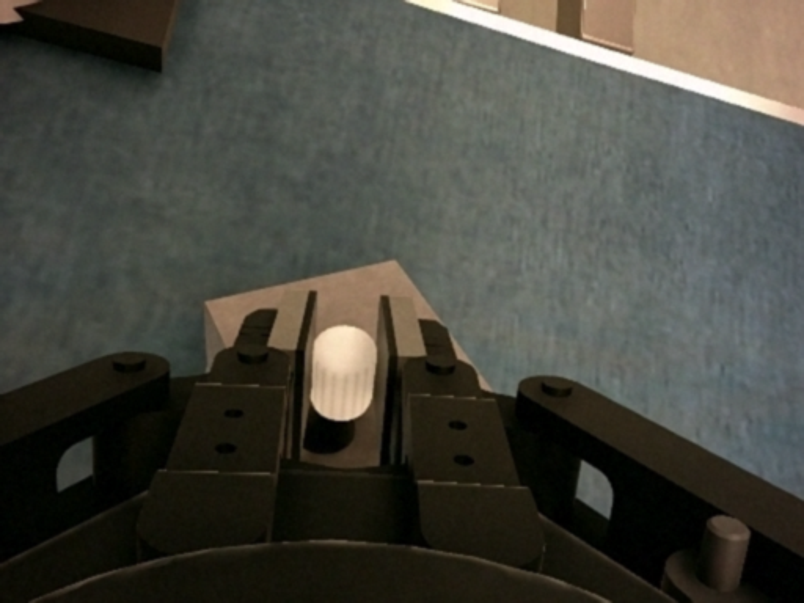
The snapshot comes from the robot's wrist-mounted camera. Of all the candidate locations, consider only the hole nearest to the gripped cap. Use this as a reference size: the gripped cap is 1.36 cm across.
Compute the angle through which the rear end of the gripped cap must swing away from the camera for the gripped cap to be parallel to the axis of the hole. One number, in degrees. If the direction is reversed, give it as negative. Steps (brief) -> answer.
If it were straight, the gripped cap would be seen about 43° from end-on
It's seen about 36° from end-on
Its rear end leans 43 - 36 = 7° towards the camera, so its leading end points away from the camera
Final answer: +7
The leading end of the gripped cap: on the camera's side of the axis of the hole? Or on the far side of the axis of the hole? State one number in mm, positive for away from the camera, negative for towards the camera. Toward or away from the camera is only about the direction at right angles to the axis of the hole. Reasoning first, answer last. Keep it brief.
Leading end at (340, 398), hole at (323, 428)
Gap along the axis ≈ 5.8 mm
Pushed straight in, it lands at (339, 415)
Its miss has a component of 14.0 px away from the camera
Scale that way ≈ 3.37 px/mm
Offset = 14.0 / 3.37 = 4.2 mm
Final answer: +4.2
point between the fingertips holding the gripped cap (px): (345, 348)
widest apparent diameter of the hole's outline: 65 px
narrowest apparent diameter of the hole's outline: 49 px
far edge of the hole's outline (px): (325, 404)
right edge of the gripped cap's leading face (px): (370, 400)
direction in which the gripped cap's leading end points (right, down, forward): [-0.10, 0.67, 0.73]
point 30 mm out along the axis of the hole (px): (330, 330)
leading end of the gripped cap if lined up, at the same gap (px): (324, 411)
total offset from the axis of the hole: 5.3 mm
